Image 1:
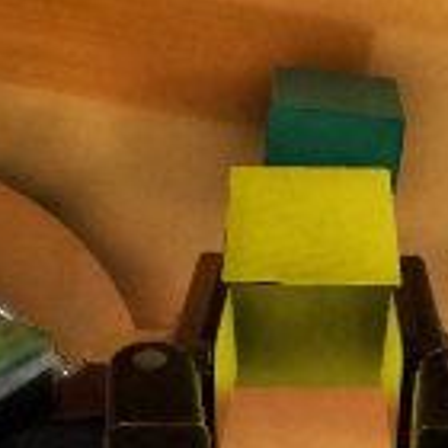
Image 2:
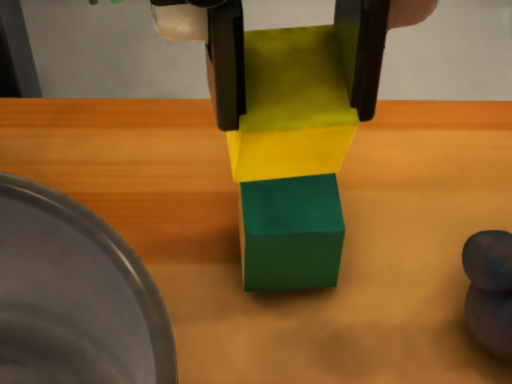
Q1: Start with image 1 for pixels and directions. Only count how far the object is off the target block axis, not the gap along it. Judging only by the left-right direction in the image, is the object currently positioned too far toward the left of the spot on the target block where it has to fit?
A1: Yes

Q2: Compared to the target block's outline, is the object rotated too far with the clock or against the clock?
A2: against

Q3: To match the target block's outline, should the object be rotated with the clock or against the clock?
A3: with

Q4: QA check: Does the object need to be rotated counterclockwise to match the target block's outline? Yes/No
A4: No

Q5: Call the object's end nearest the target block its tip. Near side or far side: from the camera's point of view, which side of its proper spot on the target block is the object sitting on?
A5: Near side

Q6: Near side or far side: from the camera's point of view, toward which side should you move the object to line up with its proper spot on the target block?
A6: Far side

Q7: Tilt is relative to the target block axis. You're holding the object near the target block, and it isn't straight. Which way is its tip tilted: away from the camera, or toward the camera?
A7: toward

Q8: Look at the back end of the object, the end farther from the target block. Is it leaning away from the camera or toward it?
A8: Away

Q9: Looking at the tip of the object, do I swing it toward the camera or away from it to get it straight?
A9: Away
